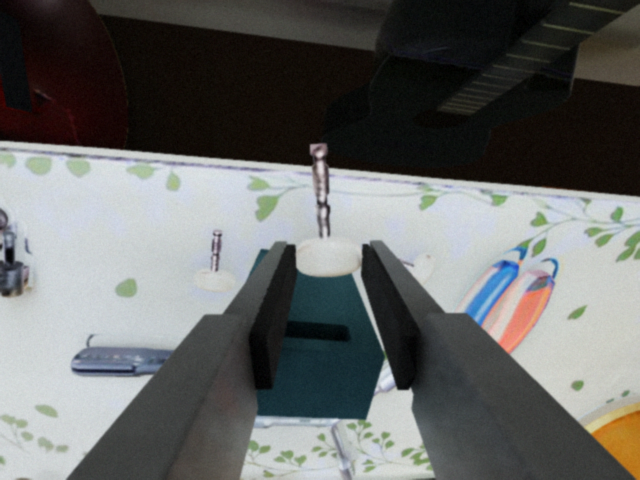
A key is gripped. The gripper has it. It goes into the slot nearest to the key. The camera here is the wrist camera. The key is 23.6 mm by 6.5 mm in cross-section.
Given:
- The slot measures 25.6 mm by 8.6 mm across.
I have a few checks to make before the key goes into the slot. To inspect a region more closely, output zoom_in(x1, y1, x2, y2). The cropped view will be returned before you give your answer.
zoom_in(130, 50, 460, 380)
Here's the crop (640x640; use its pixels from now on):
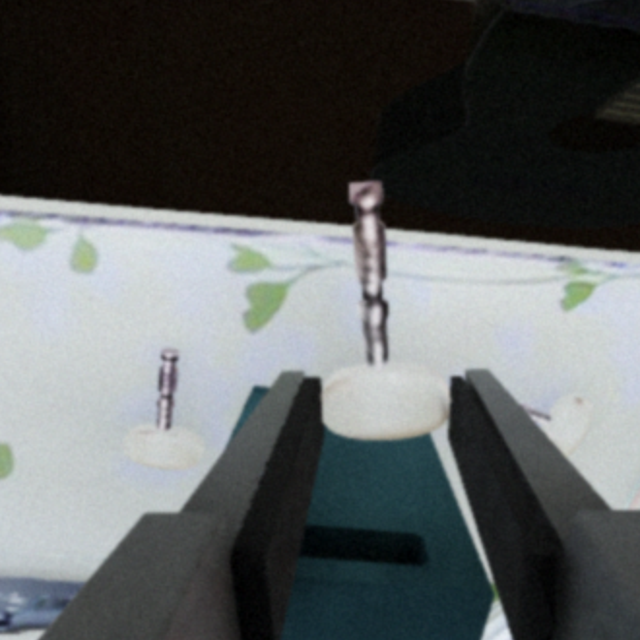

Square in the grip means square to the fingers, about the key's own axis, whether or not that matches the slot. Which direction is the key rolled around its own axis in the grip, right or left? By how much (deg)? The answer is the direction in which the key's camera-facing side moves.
Left, 0.5 degrees

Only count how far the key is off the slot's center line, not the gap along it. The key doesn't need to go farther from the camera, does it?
No, it doesn't.

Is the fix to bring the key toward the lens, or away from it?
Toward the lens, 8.3 mm.

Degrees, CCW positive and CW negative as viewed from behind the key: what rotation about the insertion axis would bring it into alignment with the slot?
4.7°

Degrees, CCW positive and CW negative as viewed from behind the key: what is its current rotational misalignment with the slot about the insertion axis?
-4.7°

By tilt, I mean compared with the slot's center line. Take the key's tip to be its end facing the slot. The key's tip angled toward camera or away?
away

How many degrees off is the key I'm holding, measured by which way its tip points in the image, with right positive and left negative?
12.5°

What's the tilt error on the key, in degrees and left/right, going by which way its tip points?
12.5° right

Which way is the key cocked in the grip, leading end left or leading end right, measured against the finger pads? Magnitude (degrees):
Right, 3.3 degrees

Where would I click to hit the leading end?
(387,434)

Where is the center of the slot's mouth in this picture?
(357,544)

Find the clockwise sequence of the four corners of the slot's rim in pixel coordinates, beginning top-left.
(289,523), (422,534), (430,566), (285,555)

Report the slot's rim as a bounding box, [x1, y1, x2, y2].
[285, 523, 430, 566]

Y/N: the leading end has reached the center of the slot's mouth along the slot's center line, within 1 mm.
No

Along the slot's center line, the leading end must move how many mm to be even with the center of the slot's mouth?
18.9 mm

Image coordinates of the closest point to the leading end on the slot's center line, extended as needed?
(373,454)

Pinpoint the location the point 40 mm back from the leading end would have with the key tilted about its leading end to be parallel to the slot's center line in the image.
(428,210)

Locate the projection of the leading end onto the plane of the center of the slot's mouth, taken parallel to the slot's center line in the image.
(372,518)

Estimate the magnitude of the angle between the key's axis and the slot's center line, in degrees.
12.7 degrees
